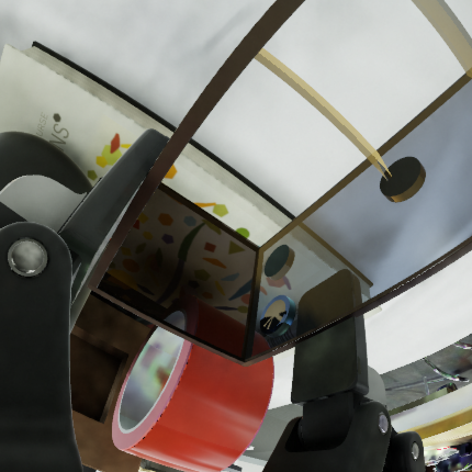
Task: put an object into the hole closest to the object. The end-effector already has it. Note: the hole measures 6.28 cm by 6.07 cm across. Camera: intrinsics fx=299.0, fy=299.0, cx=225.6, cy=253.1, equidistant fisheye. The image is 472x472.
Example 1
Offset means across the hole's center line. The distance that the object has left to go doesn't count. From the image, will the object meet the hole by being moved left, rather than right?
Yes
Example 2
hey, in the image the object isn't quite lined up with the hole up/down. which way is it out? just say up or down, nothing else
up
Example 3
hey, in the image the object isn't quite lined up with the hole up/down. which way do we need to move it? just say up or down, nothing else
down
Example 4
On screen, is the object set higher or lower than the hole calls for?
higher
